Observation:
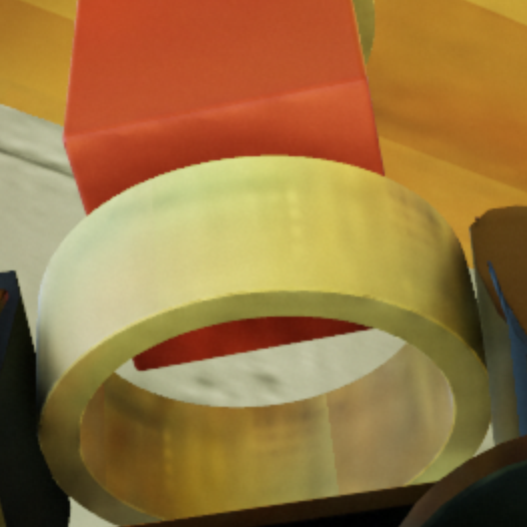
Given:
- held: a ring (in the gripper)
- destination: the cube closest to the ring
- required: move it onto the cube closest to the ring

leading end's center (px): (255, 304)
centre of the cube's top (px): (244, 236)
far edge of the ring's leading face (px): (259, 425)
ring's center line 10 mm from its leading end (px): (263, 389)
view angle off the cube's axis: 34 degrees
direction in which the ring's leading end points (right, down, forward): [-0.09, -0.79, 0.61]
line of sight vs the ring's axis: 51 degrees
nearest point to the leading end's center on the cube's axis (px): (247, 285)
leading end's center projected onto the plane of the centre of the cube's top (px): (252, 255)
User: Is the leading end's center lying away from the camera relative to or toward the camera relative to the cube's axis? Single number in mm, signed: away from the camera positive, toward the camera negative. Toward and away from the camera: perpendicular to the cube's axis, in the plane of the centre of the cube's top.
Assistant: 2
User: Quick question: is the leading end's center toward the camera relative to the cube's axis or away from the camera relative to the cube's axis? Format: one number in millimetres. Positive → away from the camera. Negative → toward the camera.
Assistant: 2
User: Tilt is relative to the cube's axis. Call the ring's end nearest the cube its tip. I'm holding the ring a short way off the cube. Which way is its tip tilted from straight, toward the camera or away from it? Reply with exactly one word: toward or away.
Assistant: toward
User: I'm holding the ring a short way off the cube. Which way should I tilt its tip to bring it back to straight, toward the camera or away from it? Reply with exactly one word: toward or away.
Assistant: away
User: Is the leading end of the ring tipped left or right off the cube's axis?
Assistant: left
